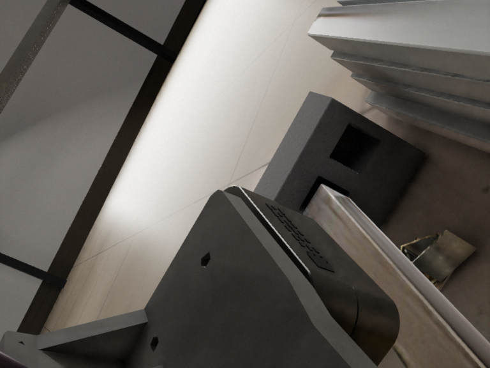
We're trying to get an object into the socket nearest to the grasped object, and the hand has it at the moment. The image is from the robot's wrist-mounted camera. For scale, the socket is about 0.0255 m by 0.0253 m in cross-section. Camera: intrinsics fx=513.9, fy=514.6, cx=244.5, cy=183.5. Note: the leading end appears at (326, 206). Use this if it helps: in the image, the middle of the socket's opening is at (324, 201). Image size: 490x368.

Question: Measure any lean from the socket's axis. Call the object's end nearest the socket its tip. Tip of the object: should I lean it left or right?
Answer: Left.
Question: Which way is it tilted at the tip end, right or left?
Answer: right
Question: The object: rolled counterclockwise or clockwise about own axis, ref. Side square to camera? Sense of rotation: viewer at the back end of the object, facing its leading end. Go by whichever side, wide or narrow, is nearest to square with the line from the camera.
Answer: Counterclockwise
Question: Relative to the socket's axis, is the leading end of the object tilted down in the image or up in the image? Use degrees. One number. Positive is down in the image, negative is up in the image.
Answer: -3
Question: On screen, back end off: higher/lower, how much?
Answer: Lower, 3°
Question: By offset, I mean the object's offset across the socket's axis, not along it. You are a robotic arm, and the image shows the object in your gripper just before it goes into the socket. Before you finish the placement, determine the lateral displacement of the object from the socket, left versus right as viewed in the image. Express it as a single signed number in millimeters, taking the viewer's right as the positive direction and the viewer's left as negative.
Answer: -1.3 mm
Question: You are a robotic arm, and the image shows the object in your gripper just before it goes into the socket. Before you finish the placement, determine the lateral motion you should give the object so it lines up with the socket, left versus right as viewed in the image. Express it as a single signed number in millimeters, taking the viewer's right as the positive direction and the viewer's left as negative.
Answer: +1.3 mm
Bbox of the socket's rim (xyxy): [298, 175, 350, 226]
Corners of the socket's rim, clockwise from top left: (318, 175), (350, 192), (330, 226), (298, 209)
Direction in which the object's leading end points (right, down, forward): [-0.14, -0.32, 0.94]
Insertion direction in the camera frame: [-0.18, -0.26, 0.95]
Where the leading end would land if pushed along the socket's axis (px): (322, 202)
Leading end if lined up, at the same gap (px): (328, 204)
